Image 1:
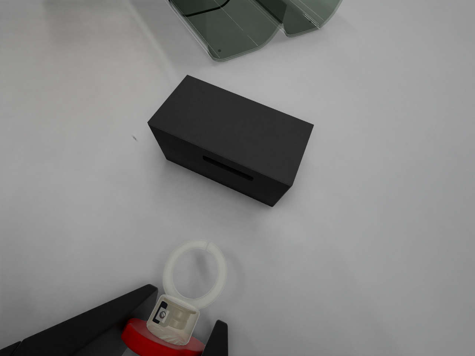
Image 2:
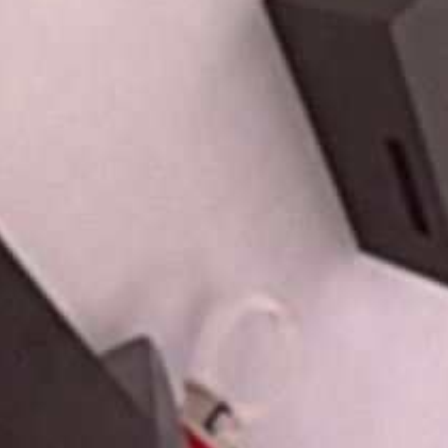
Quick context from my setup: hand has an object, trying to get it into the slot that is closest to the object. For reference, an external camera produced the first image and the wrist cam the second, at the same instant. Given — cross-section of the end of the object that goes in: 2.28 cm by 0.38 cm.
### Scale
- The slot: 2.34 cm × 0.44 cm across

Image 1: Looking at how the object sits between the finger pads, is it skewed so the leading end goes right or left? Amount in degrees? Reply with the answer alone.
1 degree left
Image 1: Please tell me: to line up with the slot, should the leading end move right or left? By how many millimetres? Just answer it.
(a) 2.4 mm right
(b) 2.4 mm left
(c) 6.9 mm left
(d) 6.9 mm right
c
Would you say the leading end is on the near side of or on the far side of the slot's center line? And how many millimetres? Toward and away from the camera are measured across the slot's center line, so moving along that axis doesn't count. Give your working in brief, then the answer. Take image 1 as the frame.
Image 1: leading end at [209, 241], slot at [227, 168]
Image 2: leading end at [288, 309], slot at [408, 187]
Let g be the gap along the axis, d the offset away from image 1's camera, and s the offset to the right in image 1
s ≈ 6.9 mm
In image 1 it looks 28.3 mm out along the axis: 0.91 g + 0.41 d - 0.02 s = 28.3
In image 2 it looks -0.2 mm across the axis (right is positive): -0.82 d + 0.58 s = -0.2
Solving: g = 28.9 mm, d = 5.1 mm
Final answer: 5.1 mm to the far side
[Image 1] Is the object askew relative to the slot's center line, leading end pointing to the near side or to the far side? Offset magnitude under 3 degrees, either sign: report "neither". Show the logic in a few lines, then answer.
Leading end at [209, 241]
30 mm back along its center line: [167, 333]
If it were straight, that would be at [166, 329]
The difference has a component of 3.4 px to the near side
At about 1.27 px/mm, that's 3.4 / 1.27 = 2.7 mm
Its tail end leans asin(2.7 / 30) = 5° that way, so its leading end points to the far side
Final answer: Far side
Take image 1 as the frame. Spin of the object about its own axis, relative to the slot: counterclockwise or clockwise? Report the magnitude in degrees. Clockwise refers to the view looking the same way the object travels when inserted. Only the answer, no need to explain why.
8 degrees counterclockwise
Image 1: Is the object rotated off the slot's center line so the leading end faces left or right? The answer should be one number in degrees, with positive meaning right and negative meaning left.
-1
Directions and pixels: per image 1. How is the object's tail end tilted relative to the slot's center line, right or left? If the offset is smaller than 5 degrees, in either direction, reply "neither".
neither
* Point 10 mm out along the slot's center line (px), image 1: [216, 188]
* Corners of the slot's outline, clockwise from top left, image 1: [202, 154], [253, 177], [252, 181], [203, 159]
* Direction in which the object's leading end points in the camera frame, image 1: [0.37, -0.80, 0.47]
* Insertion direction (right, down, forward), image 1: [0.41, -0.82, 0.39]
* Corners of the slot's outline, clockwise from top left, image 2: [381, 133], [401, 139], [432, 238], [413, 231]
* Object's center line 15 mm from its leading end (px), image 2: [237, 374]
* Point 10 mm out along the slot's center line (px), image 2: [373, 223]
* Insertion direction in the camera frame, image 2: [0.64, -0.69, 0.34]
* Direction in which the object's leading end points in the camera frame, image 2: [0.57, -0.74, 0.36]
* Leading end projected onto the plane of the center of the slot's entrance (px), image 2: [390, 203]
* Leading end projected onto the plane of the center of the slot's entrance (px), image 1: [239, 179]
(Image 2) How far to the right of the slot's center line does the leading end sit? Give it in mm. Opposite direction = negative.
-0.2
